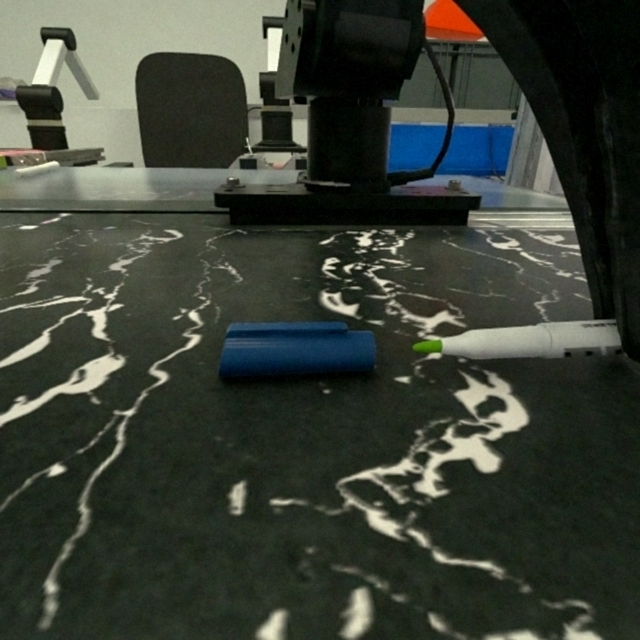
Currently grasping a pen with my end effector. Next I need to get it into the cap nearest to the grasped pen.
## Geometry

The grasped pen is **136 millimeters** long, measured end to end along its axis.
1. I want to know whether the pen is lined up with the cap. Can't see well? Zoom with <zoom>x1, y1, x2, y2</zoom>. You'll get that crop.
<zoom>330, 260, 520, 450</zoom>
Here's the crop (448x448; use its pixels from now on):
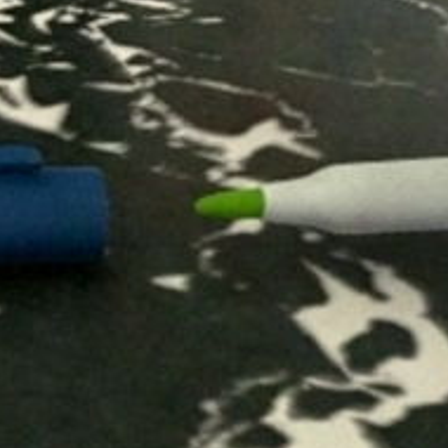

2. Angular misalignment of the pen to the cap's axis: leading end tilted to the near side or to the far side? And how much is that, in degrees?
0°

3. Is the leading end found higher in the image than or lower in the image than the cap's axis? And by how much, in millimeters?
0 mm

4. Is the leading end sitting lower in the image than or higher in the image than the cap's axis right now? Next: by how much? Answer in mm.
0 mm

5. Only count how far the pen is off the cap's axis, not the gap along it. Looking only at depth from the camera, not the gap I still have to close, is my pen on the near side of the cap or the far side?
It's on the near side.

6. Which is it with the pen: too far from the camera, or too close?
Too close to the camera, 3 mm.

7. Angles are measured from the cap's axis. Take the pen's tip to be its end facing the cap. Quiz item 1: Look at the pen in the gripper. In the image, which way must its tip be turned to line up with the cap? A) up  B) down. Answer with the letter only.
A

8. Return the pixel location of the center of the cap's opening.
(97, 213)

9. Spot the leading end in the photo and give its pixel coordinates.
(195, 206)

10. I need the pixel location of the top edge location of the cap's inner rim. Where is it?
(96, 173)

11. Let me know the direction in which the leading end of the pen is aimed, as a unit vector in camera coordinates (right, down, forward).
[-0.99, 0.05, -0.10]

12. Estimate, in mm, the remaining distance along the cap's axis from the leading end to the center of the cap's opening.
11 mm

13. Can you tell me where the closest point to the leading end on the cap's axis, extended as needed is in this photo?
(187, 210)

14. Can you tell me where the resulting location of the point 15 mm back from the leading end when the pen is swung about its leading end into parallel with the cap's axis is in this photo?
(320, 203)

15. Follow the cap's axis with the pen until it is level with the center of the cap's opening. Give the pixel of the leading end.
(103, 209)
